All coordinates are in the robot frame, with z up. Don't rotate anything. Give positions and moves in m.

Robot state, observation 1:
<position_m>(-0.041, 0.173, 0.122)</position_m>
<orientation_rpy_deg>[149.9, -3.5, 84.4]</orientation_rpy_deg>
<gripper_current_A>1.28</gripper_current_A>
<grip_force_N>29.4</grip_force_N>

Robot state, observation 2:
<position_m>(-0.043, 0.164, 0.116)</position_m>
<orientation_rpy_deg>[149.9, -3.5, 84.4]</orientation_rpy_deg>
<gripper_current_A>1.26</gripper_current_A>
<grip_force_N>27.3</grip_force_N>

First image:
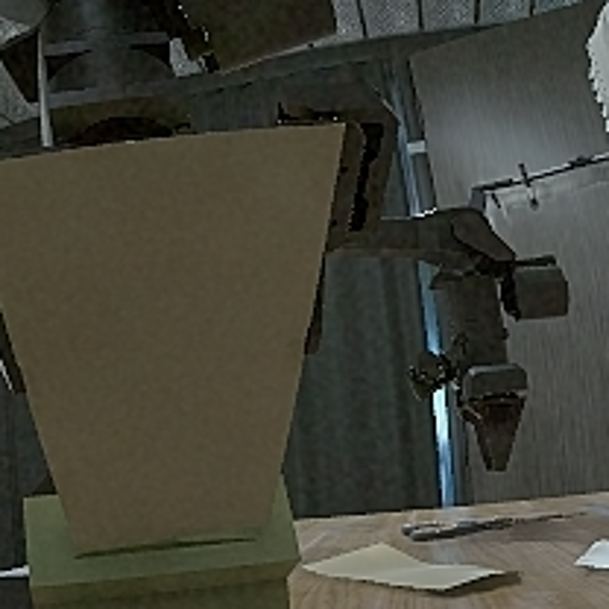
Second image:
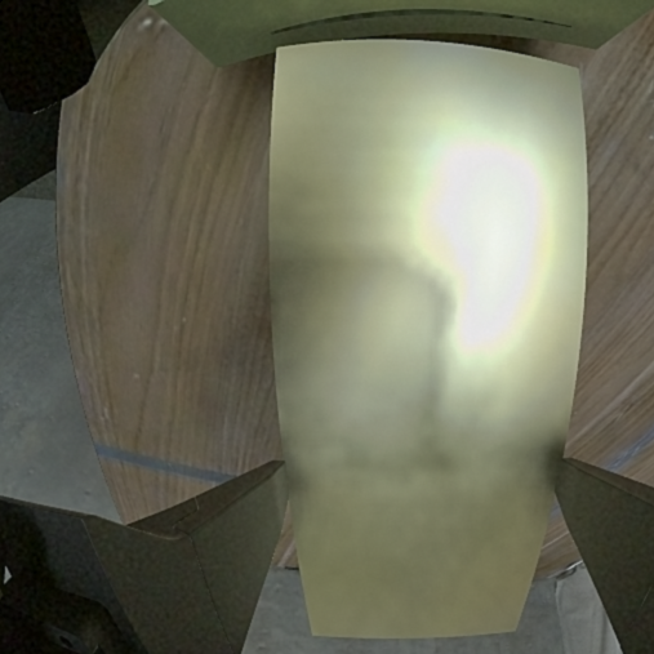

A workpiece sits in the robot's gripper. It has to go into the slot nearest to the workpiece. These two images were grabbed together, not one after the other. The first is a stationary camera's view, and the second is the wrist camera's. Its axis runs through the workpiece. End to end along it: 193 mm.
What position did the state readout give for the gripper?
(-0.043, 0.164, 0.116)

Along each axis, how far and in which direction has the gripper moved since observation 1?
(-0.002, -0.009, -0.006)
